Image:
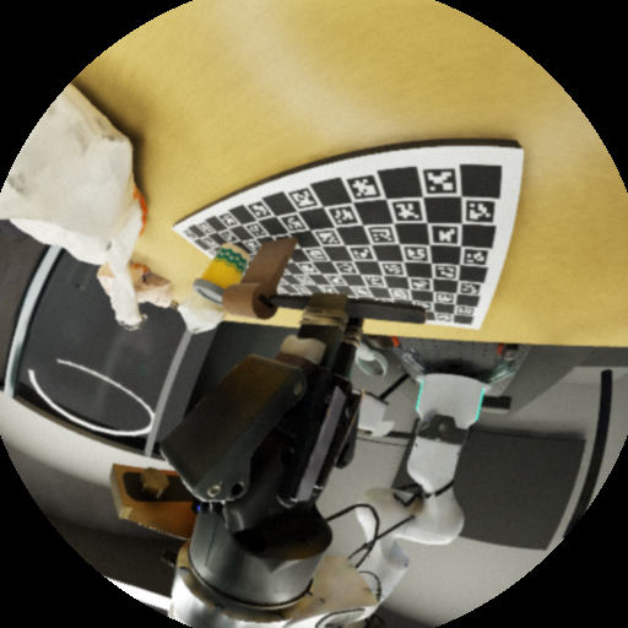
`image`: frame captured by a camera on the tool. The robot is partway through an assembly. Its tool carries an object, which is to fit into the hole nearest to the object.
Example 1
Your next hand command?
Twist the object 4° anticlockwise, as seen from its rear end. Shift the object 0.8 mm toward the bottom of the picture and 4.9 mm toward the viewer. Then push it straight in.

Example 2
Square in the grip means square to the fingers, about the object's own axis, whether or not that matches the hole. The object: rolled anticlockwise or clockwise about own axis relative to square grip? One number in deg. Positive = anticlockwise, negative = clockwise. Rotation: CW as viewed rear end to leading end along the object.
-5

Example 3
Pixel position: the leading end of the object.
[272, 300]

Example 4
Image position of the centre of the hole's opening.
[266, 301]

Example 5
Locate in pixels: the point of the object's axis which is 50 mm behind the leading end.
[331, 306]

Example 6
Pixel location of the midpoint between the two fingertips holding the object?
[339, 305]

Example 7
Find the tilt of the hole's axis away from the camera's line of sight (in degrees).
40°

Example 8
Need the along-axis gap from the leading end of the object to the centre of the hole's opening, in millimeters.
1.4 mm

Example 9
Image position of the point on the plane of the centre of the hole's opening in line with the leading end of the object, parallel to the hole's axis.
[271, 300]

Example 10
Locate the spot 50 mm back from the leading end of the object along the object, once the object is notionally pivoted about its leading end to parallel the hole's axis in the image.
[331, 304]

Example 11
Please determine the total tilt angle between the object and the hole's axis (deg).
1°
